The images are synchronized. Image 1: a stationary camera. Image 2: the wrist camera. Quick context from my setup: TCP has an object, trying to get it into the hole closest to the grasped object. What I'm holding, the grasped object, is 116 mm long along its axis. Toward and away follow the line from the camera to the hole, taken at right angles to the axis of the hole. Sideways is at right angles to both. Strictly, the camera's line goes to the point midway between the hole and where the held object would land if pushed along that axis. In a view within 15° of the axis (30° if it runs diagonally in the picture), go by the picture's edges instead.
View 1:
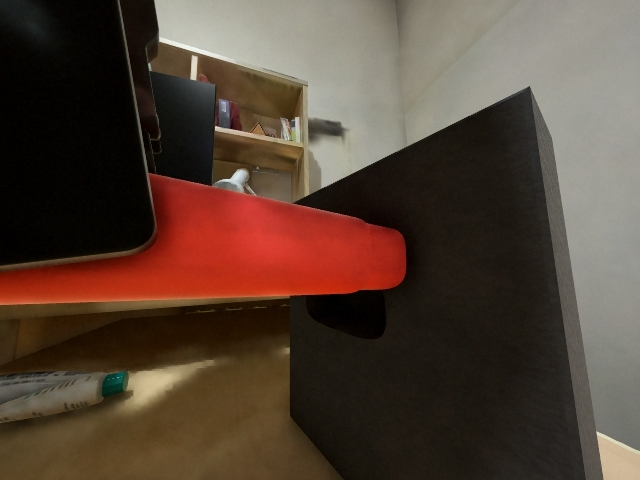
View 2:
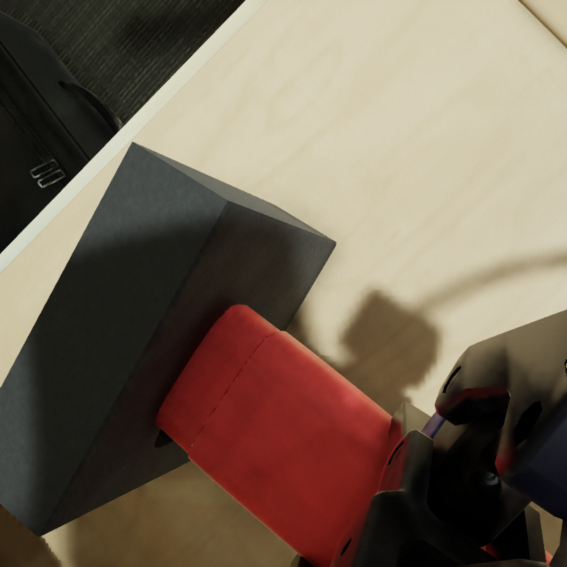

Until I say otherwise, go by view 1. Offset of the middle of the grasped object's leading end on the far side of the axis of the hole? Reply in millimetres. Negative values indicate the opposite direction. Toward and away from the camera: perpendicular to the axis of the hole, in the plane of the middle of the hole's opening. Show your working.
View 1: leading end at (352, 259), hole at (336, 301)
View 2: leading end at (201, 363), hole at (197, 387)
Let g be the gap along the axis, d the offset away from view 1's camera, and s the offset downward in view 1
s ≈ -14.1 mm
In view 1 it looks -7.5 mm out along the axis: 0.76 g + 0.64 d + 0.07 s = -7.5
In view 2 it looks -5.6 mm across the axis (down is positive): 0.9 d - 0.44 s = -5.6
Solving: g = 2.5 mm, d = -13.1 mm
Answer: -13.1
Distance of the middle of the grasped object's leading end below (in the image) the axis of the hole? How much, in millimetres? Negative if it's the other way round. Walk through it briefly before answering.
Leading end at (352, 259), hole at (336, 301)
Gap along the axis ≈ 2.6 mm
Pushed straight in, it lands at (358, 259)
Its miss has a component of 40.4 px toward the top of the picture
Scale that way ≈ 2.87 px/mm
Offset = 40.4 / 2.87 = 14.1 mm
Answer: -14.1
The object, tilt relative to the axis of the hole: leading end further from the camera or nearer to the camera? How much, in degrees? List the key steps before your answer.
Leading end at (352, 259)
30 mm back along its center line: (263, 252)
If it were straight, that would be at (266, 259)
The difference has a component of 2.5 px further from the camera
At about 1.66 px/mm, that's 2.5 / 1.66 = 1.5 mm
Its tail end leans asin(1.5 / 30) = 3° that way, so its leading end points nearer to the camera
Answer: nearer, 3 degrees
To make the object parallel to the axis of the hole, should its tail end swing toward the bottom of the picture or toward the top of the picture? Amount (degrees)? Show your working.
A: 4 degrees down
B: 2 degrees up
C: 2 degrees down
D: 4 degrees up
Leading end at (352, 259)
30 mm back along its center line: (263, 252)
If it were straight, that would be at (266, 259)
The difference has a component of 8.2 px toward the top of the picture
At about 3.96 px/mm, that's 8.2 / 3.96 = 2.1 mm
Its tail end leans asin(2.1 / 30) = 4° that way, so its leading end points toward the bottom of the picture
Answer: A
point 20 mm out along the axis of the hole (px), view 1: (289, 309)
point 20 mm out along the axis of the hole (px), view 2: (250, 425)
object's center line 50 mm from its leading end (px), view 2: (344, 484)
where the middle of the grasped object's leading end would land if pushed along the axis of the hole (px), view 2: (193, 358)
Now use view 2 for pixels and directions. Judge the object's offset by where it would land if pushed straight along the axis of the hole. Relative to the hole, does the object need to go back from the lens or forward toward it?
Back from the lens, 18.4 mm.
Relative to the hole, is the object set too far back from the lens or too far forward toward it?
Too far forward toward the lens, 18.4 mm.
